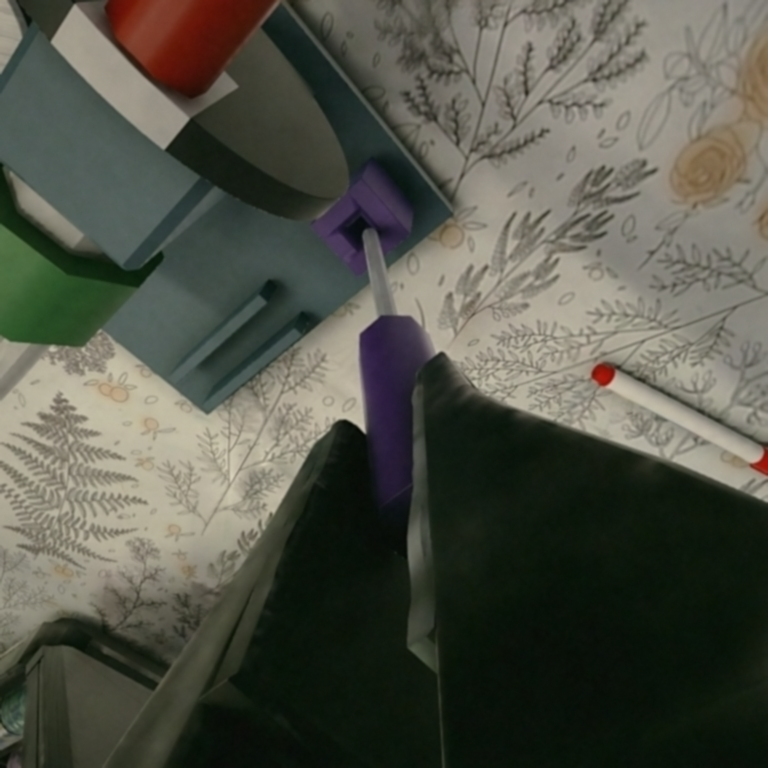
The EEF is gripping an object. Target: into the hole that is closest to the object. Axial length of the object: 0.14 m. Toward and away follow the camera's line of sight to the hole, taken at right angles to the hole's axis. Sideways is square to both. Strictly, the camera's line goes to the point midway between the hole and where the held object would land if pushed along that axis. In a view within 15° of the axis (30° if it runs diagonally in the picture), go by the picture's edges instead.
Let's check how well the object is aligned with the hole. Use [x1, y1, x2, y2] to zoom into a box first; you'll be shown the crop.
[310, 180, 420, 290]
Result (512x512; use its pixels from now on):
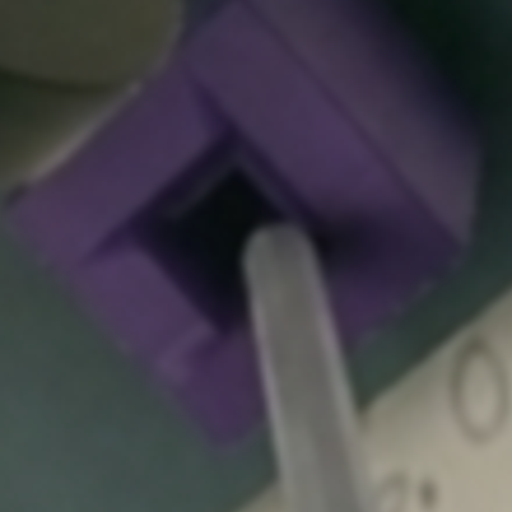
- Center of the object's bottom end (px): x=277, y=249
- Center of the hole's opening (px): x=231, y=234
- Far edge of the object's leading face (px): x=267, y=278
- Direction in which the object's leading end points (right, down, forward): [-0.09, -0.53, 0.84]
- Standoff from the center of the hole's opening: 2 mm
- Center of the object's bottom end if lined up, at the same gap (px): x=228, y=242

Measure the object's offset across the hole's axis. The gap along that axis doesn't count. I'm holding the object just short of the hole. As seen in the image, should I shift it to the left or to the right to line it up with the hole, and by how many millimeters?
To the left, 4 mm

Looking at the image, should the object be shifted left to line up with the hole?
Yes

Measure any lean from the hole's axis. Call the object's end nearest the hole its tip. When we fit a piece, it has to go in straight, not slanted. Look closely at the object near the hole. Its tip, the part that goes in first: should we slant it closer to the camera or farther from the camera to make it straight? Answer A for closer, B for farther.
A

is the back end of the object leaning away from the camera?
no

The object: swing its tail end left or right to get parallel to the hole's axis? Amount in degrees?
9° left

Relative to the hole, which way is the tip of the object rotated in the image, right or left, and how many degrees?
Left, 9 degrees
